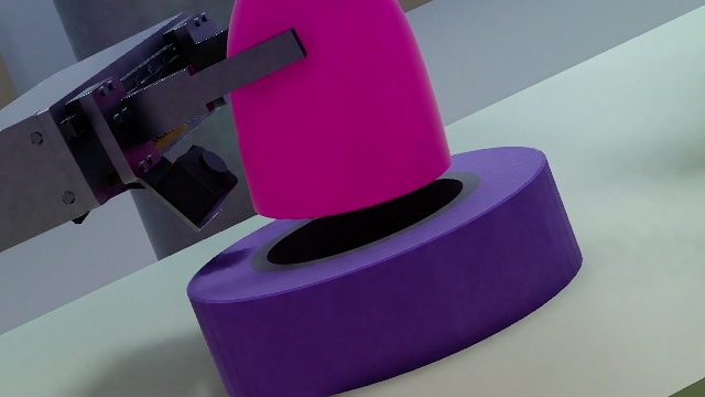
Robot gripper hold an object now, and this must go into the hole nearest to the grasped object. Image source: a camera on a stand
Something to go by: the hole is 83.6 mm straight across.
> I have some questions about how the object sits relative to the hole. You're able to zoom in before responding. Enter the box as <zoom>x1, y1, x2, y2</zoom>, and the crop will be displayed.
<zoom>240, 0, 580, 340</zoom>
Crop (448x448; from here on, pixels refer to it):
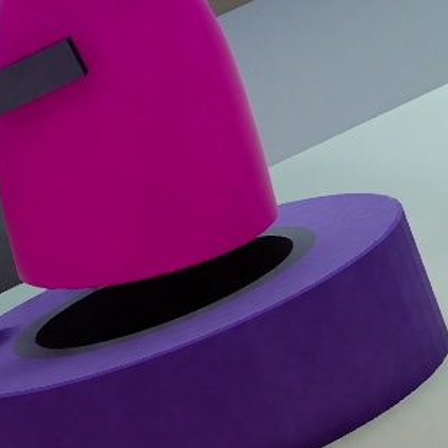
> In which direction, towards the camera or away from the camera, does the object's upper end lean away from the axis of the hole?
Towards
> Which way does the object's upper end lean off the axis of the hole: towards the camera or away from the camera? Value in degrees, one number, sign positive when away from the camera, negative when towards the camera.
-3
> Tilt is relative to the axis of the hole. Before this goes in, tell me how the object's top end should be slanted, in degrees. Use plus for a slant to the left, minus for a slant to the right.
+7°
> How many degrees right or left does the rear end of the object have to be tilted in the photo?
7° left.
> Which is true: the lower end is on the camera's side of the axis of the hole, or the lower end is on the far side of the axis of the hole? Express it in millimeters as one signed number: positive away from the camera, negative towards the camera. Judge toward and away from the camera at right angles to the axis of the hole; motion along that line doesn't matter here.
-0.9
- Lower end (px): (148, 243)
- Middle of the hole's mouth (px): (163, 291)
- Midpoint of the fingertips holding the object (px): (116, 22)
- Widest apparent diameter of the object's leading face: 268 px
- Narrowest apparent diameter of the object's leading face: 65 px
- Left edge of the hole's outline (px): (35, 340)
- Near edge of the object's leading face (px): (160, 276)
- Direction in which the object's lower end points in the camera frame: [0.24, 0.94, 0.25]
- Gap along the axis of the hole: 15.5 mm
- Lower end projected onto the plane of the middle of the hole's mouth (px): (166, 290)
